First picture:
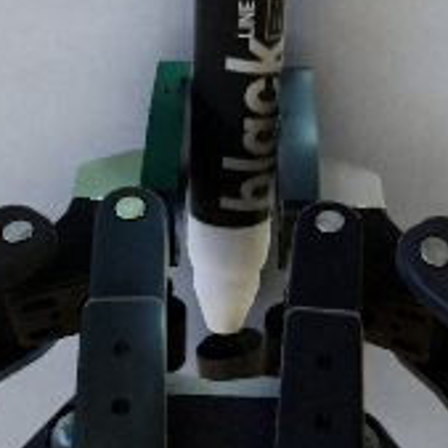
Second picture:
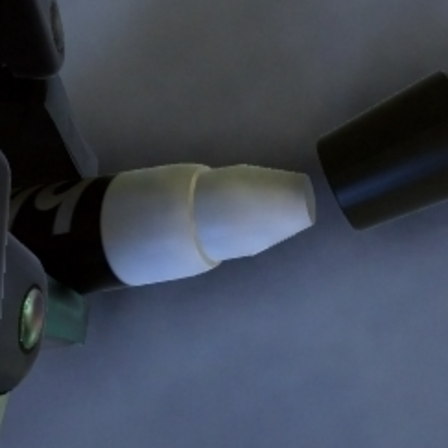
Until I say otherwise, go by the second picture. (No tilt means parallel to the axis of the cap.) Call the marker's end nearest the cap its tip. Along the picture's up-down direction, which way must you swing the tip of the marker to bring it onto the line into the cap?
Upward
